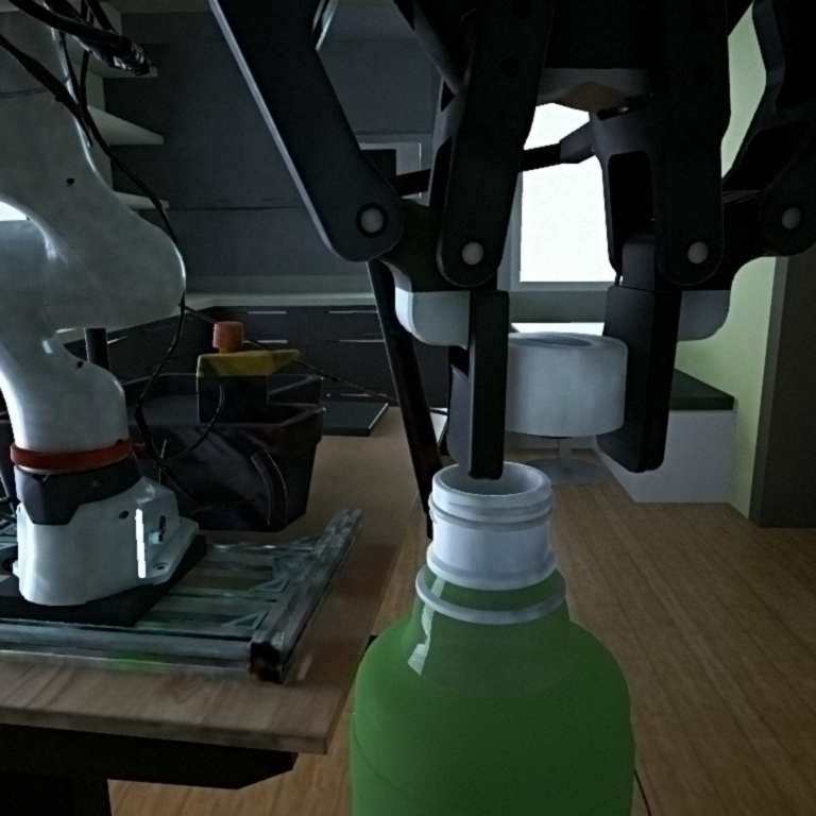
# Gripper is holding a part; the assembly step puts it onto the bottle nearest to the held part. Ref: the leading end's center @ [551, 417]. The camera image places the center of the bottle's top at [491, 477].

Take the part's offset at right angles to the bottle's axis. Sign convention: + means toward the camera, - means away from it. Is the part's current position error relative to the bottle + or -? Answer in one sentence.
The error is -.
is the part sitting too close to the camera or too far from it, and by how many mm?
too far from the camera, 2.6 mm
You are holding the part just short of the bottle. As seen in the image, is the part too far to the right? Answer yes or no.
Yes
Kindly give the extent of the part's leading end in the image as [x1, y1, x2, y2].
[481, 402, 623, 436]
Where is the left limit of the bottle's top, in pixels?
[432, 474]
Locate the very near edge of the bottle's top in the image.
[487, 497]
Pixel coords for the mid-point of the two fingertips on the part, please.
[551, 461]
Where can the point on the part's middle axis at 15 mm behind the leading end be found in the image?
[554, 349]
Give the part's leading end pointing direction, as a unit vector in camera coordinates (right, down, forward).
[0.00, 0.97, 0.23]
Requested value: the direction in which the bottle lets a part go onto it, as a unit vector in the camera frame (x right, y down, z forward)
[0.01, 0.97, 0.22]
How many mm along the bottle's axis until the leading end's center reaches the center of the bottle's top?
13.2 mm
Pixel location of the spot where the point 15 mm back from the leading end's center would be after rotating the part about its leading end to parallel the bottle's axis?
[553, 349]
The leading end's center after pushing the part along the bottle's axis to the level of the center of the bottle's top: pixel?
[548, 475]
